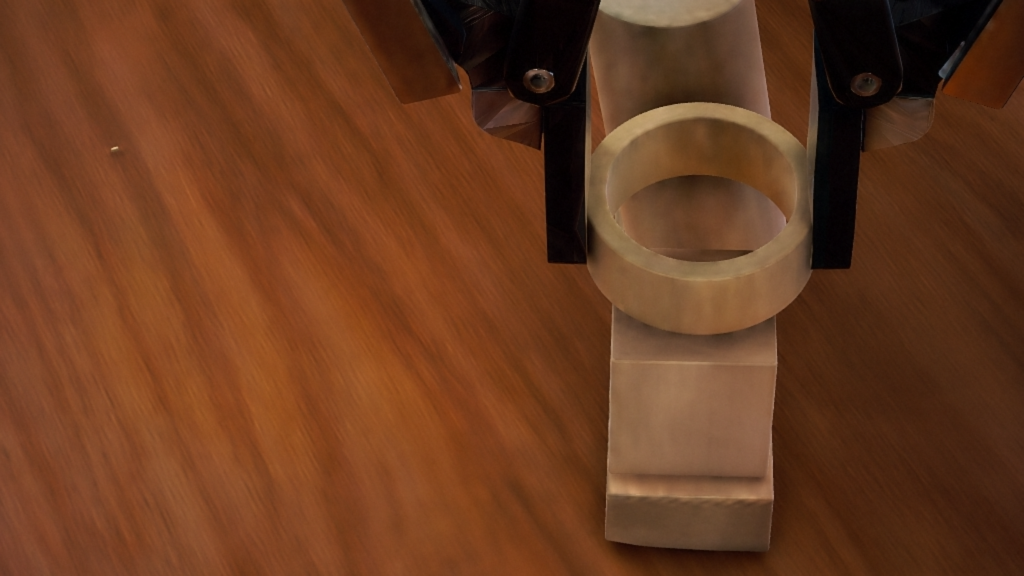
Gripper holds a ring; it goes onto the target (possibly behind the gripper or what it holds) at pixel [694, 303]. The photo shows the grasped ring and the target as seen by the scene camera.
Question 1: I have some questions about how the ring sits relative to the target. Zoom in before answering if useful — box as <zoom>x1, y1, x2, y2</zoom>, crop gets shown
<zoom>520, 50, 860, 390</zoom>
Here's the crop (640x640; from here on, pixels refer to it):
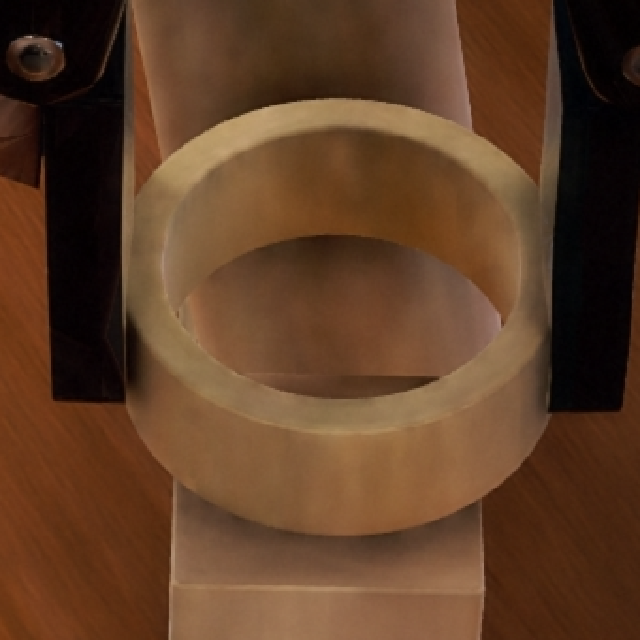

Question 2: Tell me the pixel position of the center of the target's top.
(327, 476)

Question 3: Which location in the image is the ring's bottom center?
(338, 369)

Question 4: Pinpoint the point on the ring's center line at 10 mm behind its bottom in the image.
(340, 297)

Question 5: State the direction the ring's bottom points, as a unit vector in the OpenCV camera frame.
[0.03, 0.64, 0.77]

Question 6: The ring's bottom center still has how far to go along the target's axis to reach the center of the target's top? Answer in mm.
5.3 mm

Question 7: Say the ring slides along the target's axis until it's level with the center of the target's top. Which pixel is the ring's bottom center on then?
(336, 411)

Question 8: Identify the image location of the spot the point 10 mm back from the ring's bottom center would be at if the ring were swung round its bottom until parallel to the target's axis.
(342, 288)

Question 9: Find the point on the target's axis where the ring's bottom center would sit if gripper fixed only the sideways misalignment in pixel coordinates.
(330, 434)

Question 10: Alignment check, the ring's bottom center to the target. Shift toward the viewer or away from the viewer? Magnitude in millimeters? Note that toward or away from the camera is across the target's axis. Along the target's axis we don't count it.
toward, 8.8 mm

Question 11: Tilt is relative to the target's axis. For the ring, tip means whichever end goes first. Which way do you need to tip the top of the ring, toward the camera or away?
away

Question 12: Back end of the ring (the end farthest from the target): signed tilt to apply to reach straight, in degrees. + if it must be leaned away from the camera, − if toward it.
7°
